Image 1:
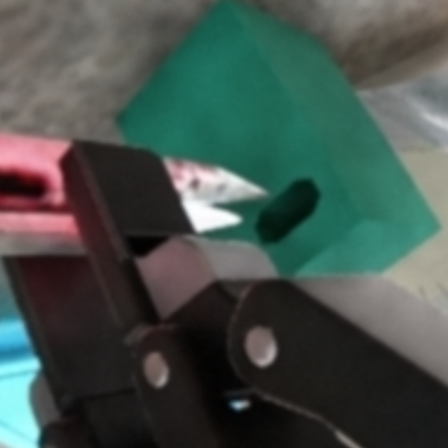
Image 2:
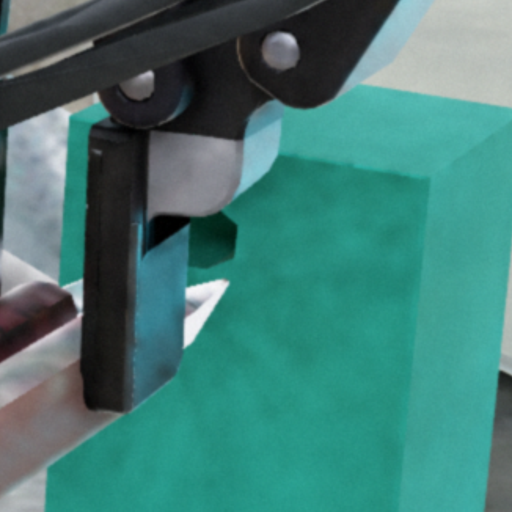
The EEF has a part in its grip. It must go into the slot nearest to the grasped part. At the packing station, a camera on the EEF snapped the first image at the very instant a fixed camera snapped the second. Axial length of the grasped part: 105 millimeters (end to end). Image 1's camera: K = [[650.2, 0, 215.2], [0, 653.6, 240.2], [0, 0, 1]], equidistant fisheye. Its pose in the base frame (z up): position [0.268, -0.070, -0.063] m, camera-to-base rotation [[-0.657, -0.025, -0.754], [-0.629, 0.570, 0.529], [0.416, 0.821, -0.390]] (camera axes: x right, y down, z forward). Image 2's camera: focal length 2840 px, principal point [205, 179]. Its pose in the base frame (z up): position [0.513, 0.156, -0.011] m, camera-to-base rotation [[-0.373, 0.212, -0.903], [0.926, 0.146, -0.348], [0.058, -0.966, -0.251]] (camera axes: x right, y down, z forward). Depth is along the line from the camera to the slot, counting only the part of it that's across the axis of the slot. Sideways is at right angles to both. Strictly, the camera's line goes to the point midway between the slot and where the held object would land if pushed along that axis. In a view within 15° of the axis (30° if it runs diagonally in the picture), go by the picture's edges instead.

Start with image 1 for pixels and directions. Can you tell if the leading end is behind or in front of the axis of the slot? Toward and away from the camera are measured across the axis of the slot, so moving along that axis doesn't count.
behind

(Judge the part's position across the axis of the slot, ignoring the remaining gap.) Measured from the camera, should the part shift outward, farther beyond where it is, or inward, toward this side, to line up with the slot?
Inward

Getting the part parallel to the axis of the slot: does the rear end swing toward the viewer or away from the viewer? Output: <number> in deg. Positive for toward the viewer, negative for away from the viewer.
-0.4
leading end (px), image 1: [254, 207]
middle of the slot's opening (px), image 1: [286, 212]
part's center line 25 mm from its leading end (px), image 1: [188, 201]
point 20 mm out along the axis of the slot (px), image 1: [237, 206]
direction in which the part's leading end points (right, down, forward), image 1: [0.65, 0.01, 0.76]
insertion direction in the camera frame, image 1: [0.66, 0.02, 0.75]
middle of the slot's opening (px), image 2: [168, 229]
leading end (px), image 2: [193, 275]
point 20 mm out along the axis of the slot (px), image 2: [114, 261]
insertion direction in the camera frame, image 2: [0.37, -0.21, 0.90]
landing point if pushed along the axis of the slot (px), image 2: [201, 270]
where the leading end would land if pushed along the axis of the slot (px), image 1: [262, 208]

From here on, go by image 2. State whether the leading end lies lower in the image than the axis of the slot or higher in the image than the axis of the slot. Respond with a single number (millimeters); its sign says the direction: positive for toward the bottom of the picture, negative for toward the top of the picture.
+8
